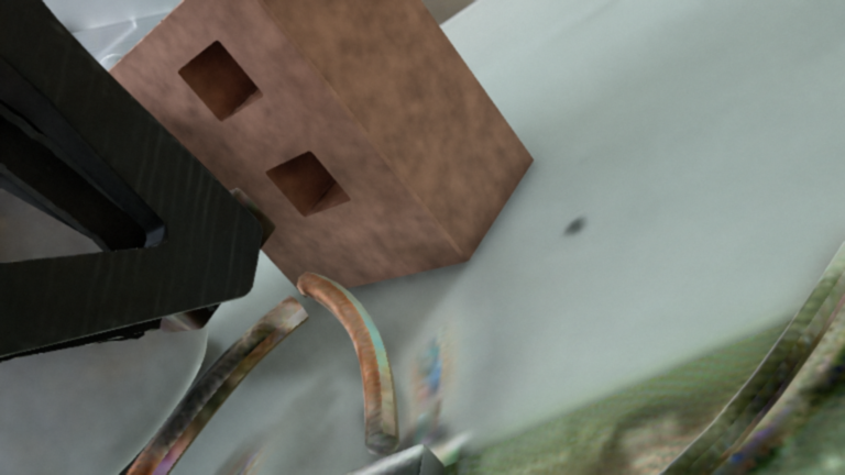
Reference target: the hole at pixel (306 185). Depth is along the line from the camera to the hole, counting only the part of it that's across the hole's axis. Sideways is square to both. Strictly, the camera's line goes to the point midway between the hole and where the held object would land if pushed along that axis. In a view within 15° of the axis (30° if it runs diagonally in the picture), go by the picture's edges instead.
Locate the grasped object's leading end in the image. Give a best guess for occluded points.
[239, 212]
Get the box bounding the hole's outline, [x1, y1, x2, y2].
[264, 150, 352, 217]
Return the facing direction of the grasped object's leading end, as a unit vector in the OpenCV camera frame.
[0.43, -0.72, 0.55]
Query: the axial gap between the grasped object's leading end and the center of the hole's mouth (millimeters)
16.3 mm
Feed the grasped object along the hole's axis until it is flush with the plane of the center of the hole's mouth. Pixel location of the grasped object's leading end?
[298, 150]
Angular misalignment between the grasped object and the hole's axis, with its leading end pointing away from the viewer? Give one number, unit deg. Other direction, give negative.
-1.0
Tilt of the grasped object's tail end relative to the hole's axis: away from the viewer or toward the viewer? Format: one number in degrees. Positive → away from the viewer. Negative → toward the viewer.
1.0
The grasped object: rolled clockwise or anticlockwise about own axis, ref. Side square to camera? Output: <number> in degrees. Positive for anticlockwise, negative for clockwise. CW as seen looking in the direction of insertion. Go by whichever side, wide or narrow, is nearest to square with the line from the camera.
-16.9
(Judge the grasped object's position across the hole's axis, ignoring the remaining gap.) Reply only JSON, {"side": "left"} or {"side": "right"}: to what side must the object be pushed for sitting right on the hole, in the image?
{"side": "right"}
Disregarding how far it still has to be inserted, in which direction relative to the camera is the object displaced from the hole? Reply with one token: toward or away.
toward
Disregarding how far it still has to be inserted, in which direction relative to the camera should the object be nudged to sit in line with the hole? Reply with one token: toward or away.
away
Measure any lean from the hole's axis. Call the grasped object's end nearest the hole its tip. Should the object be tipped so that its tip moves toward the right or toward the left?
Its tip should move toward the right.
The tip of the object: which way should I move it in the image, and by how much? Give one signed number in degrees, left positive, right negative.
-4.3°
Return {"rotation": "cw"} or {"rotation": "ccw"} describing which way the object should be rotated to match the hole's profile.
{"rotation": "ccw"}
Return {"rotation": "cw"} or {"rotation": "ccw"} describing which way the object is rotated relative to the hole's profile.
{"rotation": "cw"}
